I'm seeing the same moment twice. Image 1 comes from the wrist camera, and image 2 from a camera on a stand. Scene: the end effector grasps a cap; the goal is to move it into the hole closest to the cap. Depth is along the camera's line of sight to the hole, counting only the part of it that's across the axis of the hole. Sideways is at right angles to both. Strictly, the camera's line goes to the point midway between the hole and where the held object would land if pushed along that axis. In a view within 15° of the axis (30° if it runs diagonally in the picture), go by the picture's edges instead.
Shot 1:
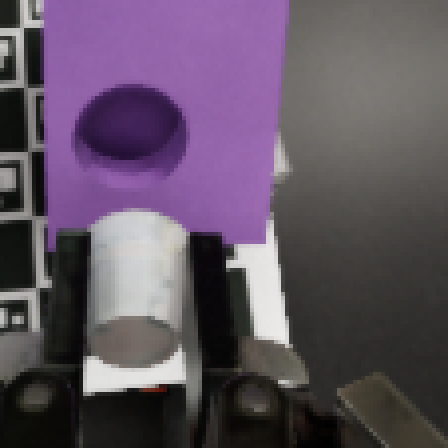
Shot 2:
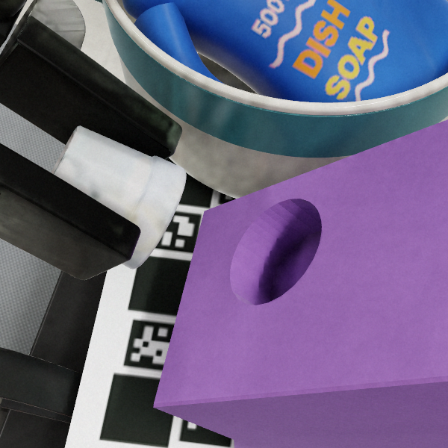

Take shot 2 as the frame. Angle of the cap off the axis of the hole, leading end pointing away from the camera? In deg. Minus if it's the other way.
-15

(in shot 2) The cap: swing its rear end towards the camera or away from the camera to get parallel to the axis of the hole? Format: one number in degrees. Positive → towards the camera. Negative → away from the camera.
15

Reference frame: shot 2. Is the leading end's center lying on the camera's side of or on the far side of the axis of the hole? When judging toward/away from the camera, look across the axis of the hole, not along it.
far side
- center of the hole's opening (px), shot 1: (130, 138)
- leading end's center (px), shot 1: (135, 247)
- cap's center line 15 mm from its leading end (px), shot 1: (134, 305)
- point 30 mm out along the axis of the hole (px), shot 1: (140, 209)
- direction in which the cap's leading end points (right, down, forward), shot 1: [-0.02, -0.63, 0.78]
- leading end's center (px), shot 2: (159, 219)
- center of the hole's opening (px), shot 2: (273, 250)
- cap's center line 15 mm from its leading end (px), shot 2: (96, 186)
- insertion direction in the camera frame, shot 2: [0.65, 0.43, 0.63]
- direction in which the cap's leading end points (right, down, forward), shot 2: [0.81, 0.43, 0.40]
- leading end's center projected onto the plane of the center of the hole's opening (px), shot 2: (227, 263)
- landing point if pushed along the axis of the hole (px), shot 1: (129, 195)
